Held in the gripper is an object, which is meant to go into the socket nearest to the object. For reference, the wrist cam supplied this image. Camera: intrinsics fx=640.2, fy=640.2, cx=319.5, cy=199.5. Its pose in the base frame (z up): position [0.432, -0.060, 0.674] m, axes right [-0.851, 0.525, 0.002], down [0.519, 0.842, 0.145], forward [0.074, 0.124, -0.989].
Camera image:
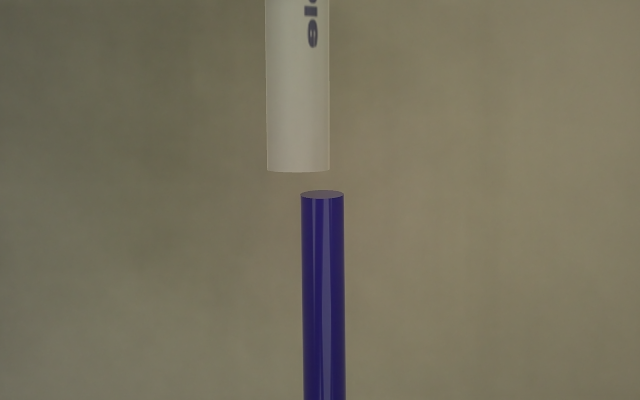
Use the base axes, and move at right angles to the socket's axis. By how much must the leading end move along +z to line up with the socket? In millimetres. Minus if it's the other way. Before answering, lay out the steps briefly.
Move right ≈ -3.2 mm, along [-0.85, 0.52, -0.01]
Move farther from the camera ≈ -2.8 mm, along [0.02, 0.00, -1.00]
z: -3.2 × -0.01 + -2.8 × -1.0 = 2.8 mm
Answer: 2.8

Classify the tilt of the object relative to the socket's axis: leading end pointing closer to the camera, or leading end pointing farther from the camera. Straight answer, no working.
closer

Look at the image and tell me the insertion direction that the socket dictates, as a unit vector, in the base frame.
[-0.52, -0.85, -0.01]

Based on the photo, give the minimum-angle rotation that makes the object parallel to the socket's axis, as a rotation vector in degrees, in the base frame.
[4, -2, -1]

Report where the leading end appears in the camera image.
(322, 194)

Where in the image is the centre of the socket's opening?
(298, 169)

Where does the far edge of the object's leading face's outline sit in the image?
(321, 189)

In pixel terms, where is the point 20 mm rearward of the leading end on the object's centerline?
(323, 330)

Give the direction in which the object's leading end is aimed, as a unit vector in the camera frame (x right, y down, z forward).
[-0.01, -0.98, -0.21]

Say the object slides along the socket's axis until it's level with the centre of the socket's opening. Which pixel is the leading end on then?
(322, 167)
